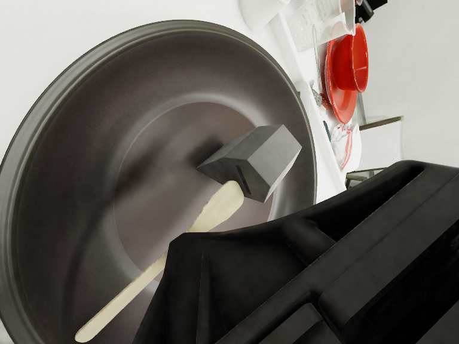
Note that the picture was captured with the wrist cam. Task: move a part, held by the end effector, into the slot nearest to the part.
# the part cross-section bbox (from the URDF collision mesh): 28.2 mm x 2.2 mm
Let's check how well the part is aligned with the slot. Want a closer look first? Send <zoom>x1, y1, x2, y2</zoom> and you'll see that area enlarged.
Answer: <zoom>150, 120, 330, 300</zoom>
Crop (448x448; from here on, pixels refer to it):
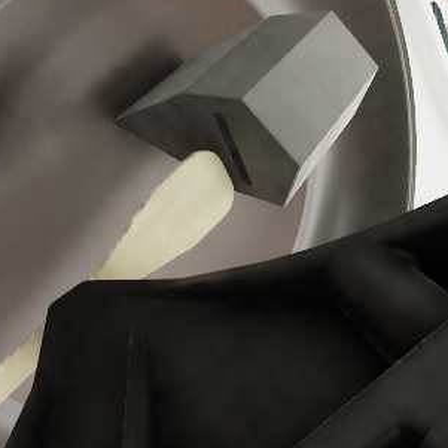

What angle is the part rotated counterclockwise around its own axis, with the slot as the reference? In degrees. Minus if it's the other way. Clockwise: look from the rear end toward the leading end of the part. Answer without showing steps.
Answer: 0.6

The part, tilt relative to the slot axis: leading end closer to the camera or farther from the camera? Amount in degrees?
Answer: closer, 6.6°

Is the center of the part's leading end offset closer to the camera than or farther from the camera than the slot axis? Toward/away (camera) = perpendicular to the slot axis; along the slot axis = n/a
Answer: farther

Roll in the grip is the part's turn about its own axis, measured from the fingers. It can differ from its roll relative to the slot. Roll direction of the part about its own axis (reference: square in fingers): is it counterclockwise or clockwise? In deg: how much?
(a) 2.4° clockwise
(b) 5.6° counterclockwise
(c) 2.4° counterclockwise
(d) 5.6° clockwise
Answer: d
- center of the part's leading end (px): (225, 170)
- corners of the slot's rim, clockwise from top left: (211, 111), (222, 113), (253, 186), (243, 183)
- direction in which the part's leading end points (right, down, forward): [0.71, -0.60, 0.37]
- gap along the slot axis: 2 mm
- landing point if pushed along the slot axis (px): (229, 166)
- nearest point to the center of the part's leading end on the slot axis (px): (229, 155)
